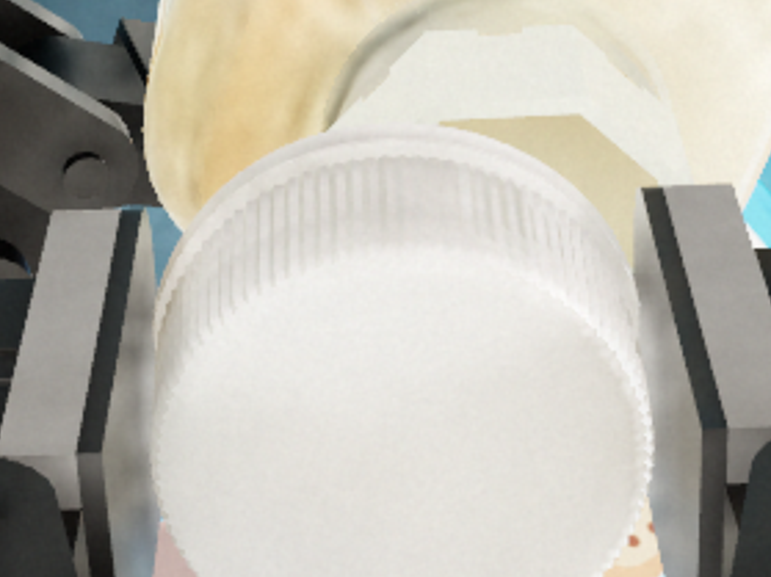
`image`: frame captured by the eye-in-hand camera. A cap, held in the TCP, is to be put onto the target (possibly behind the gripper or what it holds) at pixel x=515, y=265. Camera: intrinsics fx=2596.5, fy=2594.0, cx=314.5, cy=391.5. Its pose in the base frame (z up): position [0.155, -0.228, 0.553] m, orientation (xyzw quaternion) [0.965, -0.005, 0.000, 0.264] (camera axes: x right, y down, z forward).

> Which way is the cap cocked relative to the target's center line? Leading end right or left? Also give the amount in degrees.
0°

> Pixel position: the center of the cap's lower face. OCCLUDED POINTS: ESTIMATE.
(395, 341)

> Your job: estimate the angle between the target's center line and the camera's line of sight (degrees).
28°

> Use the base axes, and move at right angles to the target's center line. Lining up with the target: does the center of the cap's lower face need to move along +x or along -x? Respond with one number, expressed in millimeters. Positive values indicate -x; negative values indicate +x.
-10

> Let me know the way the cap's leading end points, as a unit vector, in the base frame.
[0.00, 0.01, -1.00]

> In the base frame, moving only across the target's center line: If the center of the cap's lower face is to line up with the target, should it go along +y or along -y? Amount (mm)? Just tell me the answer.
-y, 1 mm

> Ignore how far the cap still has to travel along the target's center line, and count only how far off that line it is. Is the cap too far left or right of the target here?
left

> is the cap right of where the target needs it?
no

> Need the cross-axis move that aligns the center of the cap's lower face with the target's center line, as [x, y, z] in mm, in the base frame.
[10.0, -1.1, 0.0]

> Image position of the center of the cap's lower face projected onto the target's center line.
(527, 353)

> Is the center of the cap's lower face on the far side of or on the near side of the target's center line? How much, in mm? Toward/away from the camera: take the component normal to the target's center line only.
Near side, 2 mm

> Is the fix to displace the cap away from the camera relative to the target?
Yes

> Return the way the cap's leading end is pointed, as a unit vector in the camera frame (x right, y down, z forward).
[0.00, -0.52, 0.85]

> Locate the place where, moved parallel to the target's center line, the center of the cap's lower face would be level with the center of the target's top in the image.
(390, 254)

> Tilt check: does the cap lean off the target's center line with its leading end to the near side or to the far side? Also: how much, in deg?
Near side, 1°
